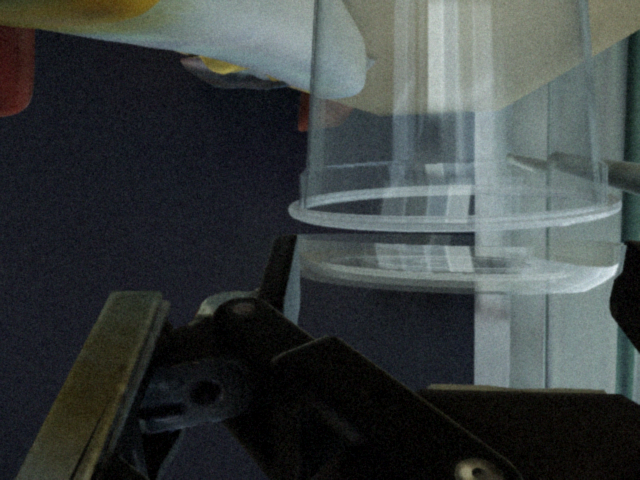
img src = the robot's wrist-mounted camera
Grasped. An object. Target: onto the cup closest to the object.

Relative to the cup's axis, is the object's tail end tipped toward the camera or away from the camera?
Toward
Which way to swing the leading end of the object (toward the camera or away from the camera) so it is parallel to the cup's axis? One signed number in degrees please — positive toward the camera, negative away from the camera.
+8
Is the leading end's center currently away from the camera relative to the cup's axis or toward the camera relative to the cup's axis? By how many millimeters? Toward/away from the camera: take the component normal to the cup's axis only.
Hard to tell from this view: somewhere between 4.0 mm toward and 8.0 mm away. I'd look again from closer, or from another side.
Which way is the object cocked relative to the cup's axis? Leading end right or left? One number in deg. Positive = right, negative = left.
+2
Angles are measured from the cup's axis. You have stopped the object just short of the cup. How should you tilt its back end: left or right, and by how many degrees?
Right, 2°
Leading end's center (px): (445, 238)
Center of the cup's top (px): (445, 209)
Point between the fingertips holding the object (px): (449, 251)
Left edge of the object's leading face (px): (288, 234)
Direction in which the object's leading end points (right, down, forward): [0.02, -1.00, -0.04]
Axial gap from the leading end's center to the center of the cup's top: 8.7 mm
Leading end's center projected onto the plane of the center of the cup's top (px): (445, 209)
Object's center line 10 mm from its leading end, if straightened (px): (445, 271)
